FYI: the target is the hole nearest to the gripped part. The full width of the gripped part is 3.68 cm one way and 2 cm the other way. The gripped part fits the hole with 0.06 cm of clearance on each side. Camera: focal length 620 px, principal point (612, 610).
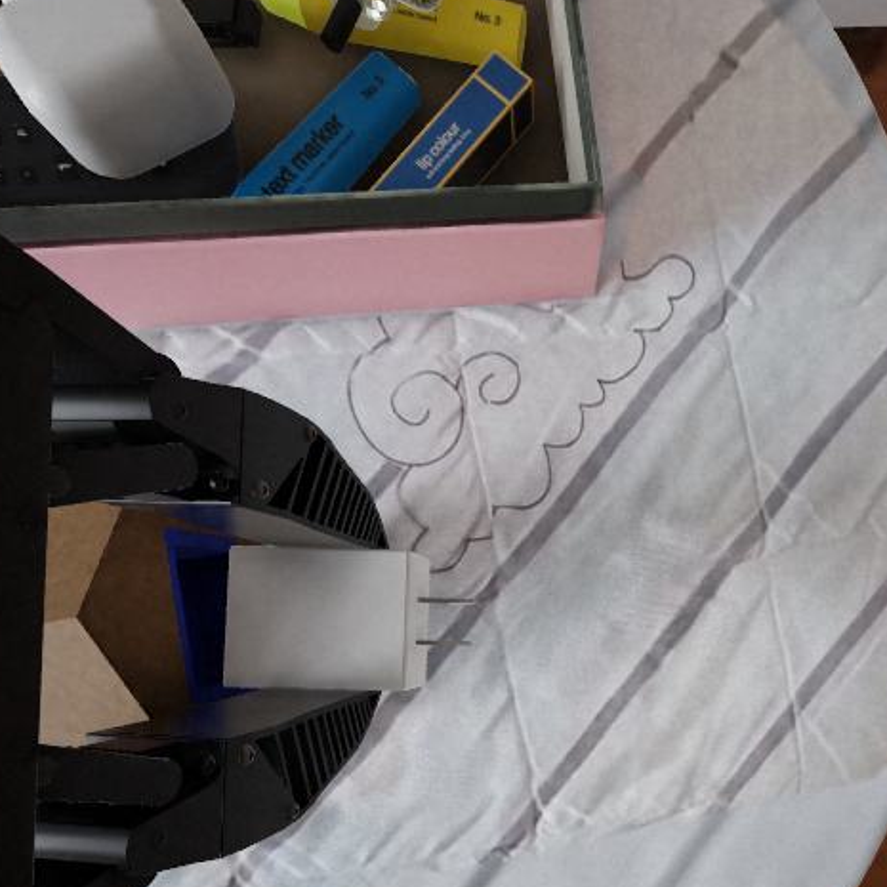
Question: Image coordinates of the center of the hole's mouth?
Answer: (214, 615)

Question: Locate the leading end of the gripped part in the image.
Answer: (245, 617)

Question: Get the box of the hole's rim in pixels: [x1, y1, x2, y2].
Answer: [173, 543, 251, 688]

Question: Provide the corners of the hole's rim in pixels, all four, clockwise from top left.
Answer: (173, 543), (231, 551), (251, 679), (195, 688)

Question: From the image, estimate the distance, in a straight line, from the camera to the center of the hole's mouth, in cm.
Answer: 20.3 cm

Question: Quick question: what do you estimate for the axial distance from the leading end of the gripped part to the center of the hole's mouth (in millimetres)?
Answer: 9 mm

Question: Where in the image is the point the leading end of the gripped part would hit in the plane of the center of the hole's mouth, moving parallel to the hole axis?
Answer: (216, 622)

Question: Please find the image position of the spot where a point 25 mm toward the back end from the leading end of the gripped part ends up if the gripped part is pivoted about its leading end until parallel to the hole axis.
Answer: (330, 601)

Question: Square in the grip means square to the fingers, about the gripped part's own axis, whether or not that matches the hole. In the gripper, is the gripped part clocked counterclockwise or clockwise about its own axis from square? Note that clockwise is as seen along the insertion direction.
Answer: Clockwise

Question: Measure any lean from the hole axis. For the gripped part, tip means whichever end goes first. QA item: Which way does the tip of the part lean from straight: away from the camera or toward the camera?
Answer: The tip leans 6° toward the camera.

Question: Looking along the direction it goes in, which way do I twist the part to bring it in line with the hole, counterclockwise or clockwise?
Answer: Twist it 2° counterclockwise.

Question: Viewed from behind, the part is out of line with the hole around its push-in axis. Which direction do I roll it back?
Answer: Counterclockwise

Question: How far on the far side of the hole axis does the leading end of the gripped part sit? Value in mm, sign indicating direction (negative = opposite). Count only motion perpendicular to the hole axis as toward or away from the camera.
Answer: 0

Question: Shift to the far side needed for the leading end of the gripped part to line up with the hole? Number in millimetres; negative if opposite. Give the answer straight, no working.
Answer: 0

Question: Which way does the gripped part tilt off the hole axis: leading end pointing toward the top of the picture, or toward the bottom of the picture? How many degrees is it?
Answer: Up, 12°

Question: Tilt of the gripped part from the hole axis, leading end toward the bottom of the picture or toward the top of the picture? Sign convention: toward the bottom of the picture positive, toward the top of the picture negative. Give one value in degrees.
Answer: -12
